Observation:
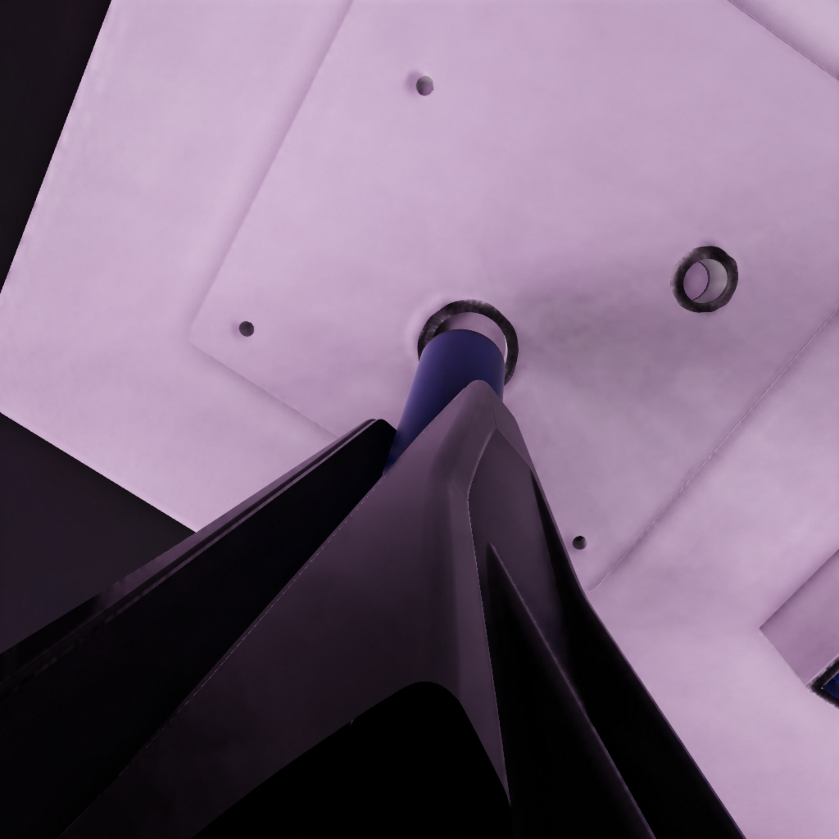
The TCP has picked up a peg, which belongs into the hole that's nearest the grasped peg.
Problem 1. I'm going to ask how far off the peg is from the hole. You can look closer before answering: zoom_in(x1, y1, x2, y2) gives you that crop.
zoom_in(370, 270, 540, 440)
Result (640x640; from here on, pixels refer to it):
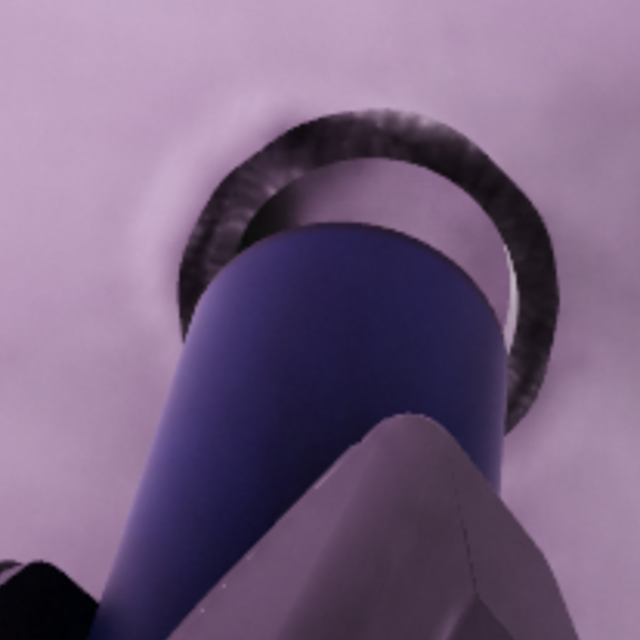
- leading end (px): (346, 363)
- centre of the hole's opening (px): (368, 308)
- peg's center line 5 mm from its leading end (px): (335, 416)
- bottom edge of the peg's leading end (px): (348, 496)
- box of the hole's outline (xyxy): [221, 158, 518, 453]
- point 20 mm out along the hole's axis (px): (363, 365)
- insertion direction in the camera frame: [0.10, -0.26, 0.96]
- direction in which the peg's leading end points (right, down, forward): [0.16, -0.58, 0.80]
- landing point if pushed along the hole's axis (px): (353, 312)
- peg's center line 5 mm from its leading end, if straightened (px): (343, 380)
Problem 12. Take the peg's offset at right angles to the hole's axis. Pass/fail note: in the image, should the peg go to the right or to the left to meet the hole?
To the right
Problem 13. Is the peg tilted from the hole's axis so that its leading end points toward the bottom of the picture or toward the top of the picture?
up
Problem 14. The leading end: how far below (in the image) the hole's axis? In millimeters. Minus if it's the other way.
+0.2
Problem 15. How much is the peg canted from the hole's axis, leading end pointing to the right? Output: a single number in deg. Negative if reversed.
+4
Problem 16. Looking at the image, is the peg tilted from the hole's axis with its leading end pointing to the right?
yes
